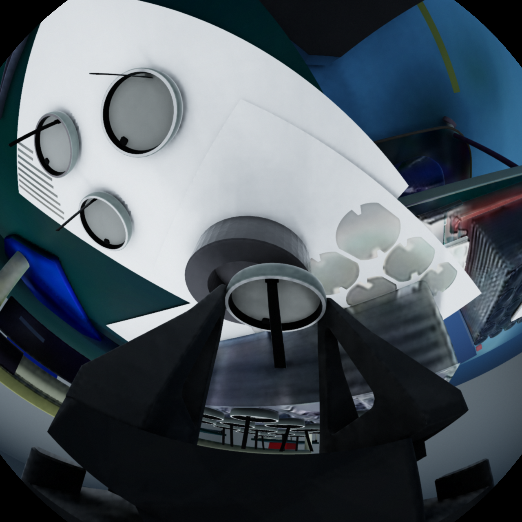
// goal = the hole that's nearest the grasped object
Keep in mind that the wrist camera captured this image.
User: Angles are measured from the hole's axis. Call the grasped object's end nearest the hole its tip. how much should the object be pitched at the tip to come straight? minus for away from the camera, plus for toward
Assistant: -3.3°
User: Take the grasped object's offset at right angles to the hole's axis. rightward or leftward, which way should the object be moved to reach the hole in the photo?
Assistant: leftward
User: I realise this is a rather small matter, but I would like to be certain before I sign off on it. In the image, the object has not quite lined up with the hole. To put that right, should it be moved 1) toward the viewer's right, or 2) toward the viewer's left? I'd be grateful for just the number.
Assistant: 2
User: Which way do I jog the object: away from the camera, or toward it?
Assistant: away
